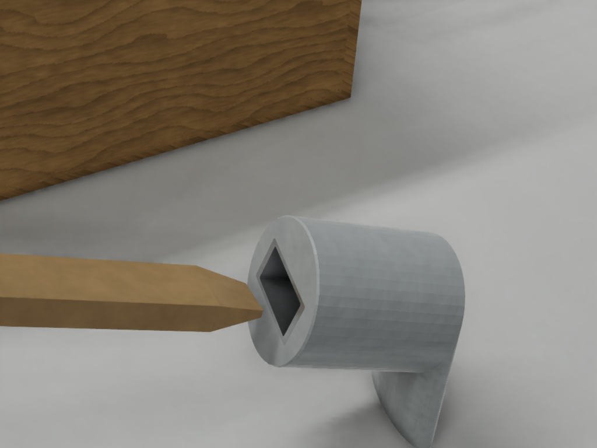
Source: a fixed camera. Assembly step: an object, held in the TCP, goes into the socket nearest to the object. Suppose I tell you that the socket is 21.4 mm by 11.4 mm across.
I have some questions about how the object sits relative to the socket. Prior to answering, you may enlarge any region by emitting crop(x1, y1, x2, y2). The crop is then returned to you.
crop(0, 108, 340, 448)
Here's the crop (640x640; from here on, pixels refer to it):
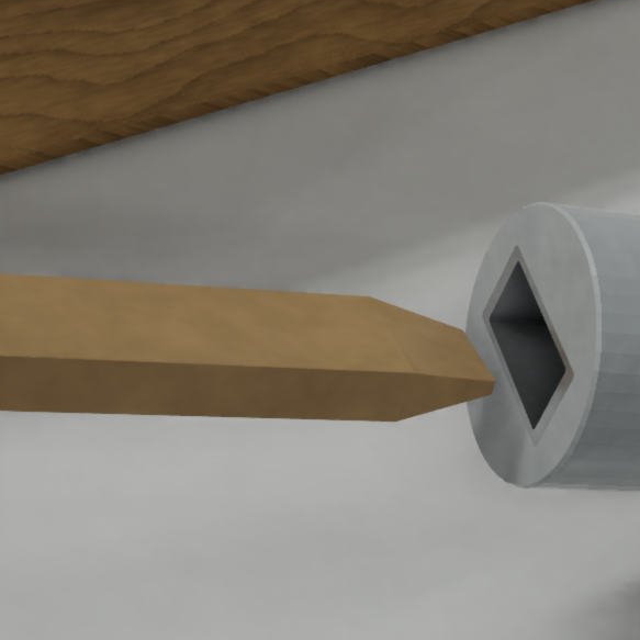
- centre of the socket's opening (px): [525, 343]
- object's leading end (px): [477, 362]
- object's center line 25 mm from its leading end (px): [303, 354]
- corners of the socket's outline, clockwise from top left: [518, 259], [566, 369], [533, 431], [488, 319]
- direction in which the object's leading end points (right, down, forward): [0.87, 0.08, 0.49]
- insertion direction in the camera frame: [0.87, 0.10, 0.48]
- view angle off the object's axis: 63 degrees
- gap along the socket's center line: 5.6 mm
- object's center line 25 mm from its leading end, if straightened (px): [302, 349]
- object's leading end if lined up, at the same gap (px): [488, 340]
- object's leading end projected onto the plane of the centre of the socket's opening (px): [515, 364]
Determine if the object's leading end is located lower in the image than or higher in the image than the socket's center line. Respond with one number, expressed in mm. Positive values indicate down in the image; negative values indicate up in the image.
2.9
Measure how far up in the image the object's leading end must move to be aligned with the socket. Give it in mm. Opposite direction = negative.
2.9
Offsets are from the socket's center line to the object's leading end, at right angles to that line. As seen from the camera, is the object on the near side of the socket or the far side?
far
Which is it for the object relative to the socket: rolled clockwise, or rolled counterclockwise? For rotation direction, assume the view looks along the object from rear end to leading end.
counterclockwise
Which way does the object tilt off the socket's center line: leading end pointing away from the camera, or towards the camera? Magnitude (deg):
1 degree away
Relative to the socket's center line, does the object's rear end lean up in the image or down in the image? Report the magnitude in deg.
1 degree down
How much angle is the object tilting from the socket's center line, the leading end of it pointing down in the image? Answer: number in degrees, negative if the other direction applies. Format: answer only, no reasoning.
-1
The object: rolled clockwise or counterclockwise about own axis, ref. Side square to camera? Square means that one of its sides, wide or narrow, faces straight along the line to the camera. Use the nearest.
clockwise
